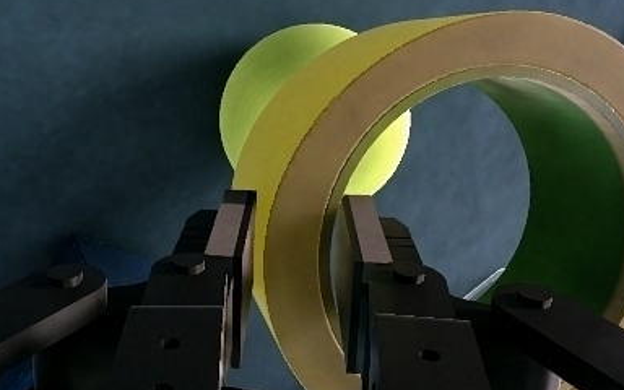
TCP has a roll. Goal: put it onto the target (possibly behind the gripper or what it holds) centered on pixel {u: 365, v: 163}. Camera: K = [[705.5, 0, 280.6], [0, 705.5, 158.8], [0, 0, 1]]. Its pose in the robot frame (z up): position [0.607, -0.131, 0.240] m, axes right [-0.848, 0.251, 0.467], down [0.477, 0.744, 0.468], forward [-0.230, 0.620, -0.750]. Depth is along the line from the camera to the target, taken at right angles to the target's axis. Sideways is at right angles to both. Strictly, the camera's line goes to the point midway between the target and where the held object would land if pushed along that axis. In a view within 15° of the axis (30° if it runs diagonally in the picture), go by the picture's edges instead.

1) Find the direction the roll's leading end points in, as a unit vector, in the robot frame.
[-0.12, 0.43, -0.89]

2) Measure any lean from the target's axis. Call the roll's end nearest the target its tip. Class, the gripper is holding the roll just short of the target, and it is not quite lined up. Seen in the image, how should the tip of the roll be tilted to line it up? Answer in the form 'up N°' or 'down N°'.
up 5.1°

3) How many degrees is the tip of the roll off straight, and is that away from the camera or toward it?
26.3°, away from the camera

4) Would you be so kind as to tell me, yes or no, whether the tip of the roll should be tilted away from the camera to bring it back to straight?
No

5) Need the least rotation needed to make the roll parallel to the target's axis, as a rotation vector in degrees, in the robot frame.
[-26, -7, 0]

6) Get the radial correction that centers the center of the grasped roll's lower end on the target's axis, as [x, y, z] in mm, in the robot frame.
[0.3, -0.3, 0.0]
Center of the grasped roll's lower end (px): (410, 201)
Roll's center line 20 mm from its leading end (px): (440, 217)
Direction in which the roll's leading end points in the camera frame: [-0.21, -0.15, 0.97]
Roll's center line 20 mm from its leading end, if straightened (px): (456, 239)
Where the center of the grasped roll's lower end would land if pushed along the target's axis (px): (366, 164)
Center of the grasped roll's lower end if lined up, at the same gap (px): (409, 201)
